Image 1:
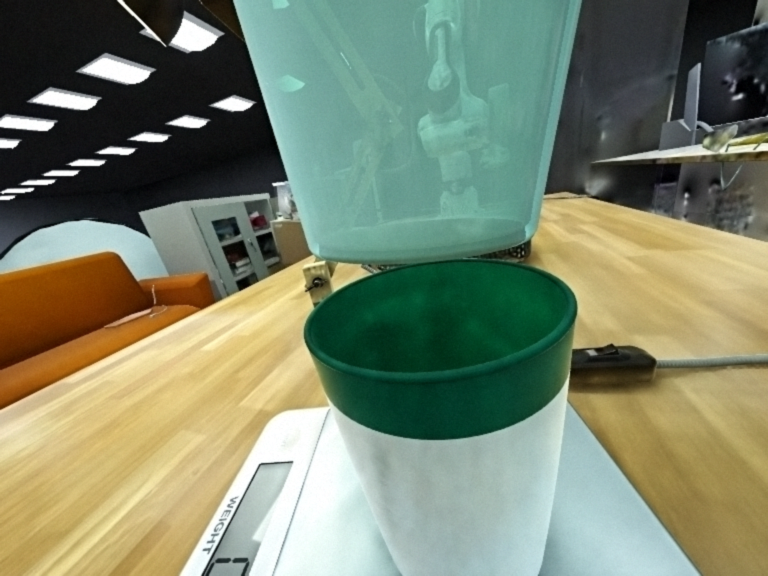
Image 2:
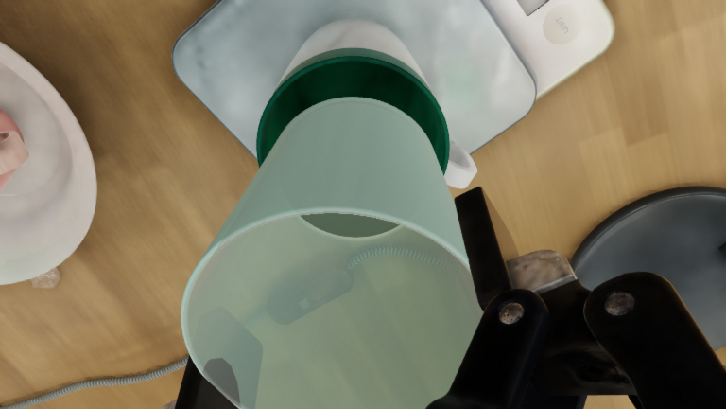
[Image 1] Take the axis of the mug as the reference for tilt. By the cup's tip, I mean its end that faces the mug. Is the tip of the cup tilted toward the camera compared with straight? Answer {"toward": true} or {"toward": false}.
{"toward": true}
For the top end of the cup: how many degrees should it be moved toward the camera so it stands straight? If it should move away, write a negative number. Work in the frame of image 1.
+2°
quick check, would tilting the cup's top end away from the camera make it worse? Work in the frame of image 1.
yes
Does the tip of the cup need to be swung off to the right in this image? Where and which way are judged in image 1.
Yes.
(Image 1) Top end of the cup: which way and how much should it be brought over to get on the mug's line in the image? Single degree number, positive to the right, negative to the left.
-5°
